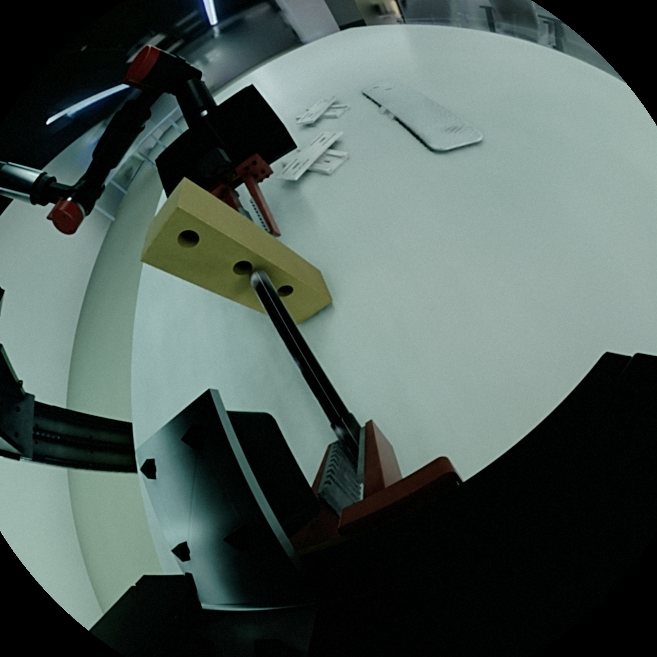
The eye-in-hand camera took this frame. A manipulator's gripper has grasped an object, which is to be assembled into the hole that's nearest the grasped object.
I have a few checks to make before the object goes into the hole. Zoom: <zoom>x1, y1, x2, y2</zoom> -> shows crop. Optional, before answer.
<zoom>200, 220, 300, 320</zoom>
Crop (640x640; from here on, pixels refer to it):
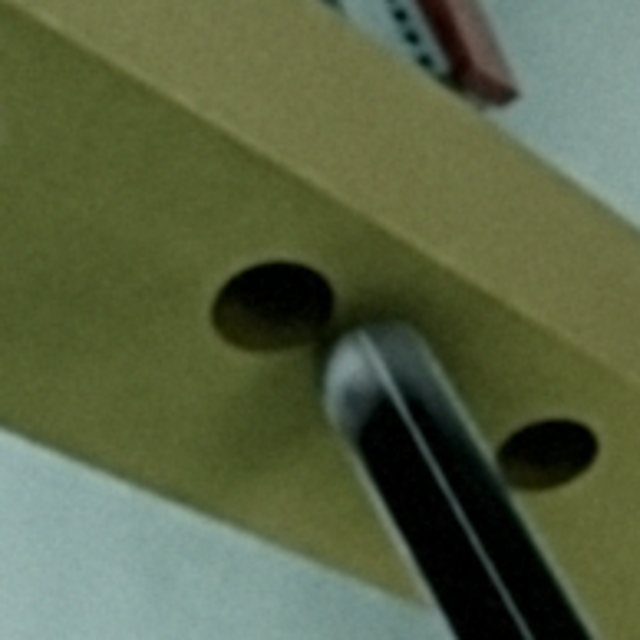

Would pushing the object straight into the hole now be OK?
No. Tilt the object's tail end 13 degrees left and 4 degrees closer to the camera, pivoting on its leading end. Move the object 8 mm left and 5 mm closer to the camera. Then push it straight in.
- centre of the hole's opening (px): [272, 308]
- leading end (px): [364, 355]
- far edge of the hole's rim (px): [281, 352]
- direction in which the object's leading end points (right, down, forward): [-0.51, -0.78, 0.35]
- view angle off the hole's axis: 44 degrees
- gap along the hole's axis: 4 mm
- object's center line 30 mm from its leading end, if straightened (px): [419, 605]
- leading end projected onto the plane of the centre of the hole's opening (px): [358, 329]
